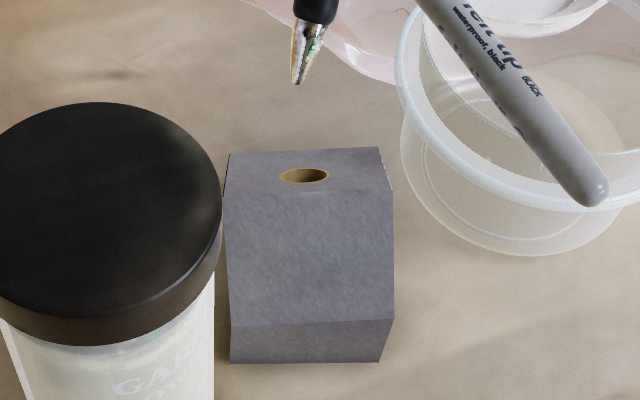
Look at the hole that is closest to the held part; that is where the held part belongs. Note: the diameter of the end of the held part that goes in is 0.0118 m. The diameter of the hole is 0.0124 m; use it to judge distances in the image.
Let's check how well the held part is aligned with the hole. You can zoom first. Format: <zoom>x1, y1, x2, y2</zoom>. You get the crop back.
<zoom>200, 10, 480, 290</zoom>
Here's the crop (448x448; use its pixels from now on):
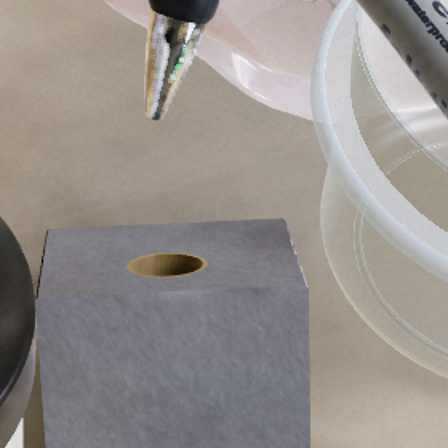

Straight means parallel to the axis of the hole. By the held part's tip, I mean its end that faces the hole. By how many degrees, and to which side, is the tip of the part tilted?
16° to the left

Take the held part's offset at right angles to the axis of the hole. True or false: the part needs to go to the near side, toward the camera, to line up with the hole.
True

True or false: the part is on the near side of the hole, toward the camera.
False

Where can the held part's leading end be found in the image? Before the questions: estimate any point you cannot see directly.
[153, 118]

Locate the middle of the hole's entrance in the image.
[167, 264]

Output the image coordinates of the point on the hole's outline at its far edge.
[166, 254]

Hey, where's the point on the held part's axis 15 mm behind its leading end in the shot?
[174, 32]

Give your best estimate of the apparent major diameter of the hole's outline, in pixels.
71 px

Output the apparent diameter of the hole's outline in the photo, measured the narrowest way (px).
22 px

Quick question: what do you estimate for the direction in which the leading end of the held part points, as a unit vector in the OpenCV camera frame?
[-0.25, 0.91, 0.33]

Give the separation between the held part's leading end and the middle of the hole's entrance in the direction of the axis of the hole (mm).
25.4 mm

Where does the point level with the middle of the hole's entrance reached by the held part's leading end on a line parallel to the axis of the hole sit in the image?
[159, 259]
